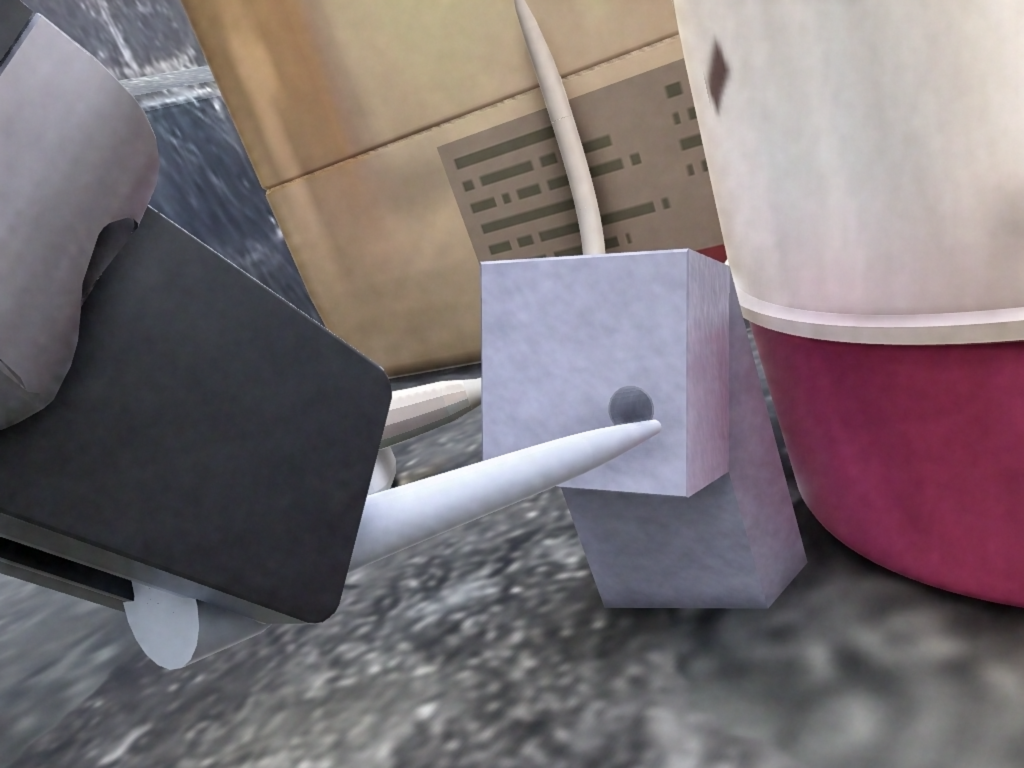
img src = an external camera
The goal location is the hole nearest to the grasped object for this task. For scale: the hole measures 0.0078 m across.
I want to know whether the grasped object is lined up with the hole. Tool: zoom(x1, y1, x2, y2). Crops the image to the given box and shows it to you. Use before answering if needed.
zoom(530, 310, 750, 530)
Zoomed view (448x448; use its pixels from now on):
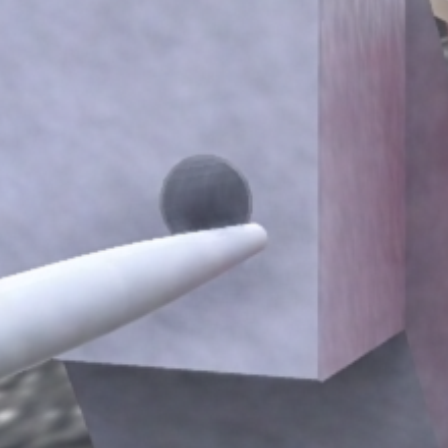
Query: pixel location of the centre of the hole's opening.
(205, 202)
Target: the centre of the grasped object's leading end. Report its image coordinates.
(253, 238)
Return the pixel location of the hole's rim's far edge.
(164, 213)
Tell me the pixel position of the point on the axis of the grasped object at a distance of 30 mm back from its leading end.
(61, 306)
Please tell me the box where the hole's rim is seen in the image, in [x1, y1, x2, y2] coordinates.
[163, 157, 248, 247]
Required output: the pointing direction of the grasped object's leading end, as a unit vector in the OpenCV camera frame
[0.57, -0.11, 0.82]
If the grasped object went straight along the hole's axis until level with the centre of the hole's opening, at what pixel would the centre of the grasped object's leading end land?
(288, 227)
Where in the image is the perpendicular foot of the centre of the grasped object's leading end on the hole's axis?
(166, 210)
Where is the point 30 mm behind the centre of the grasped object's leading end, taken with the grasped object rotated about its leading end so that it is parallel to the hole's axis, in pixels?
(116, 279)
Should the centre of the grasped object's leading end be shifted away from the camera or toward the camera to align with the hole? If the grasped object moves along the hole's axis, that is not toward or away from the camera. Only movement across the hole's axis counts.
Away
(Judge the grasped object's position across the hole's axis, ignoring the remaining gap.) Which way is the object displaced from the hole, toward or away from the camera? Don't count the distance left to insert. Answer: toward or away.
toward
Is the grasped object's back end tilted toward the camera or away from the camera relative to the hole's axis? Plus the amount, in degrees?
Away, 8°
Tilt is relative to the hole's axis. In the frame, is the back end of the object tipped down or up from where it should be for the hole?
down
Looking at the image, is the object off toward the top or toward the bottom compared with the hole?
It's off toward the bottom of the image.
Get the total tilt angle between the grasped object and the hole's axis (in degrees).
9°
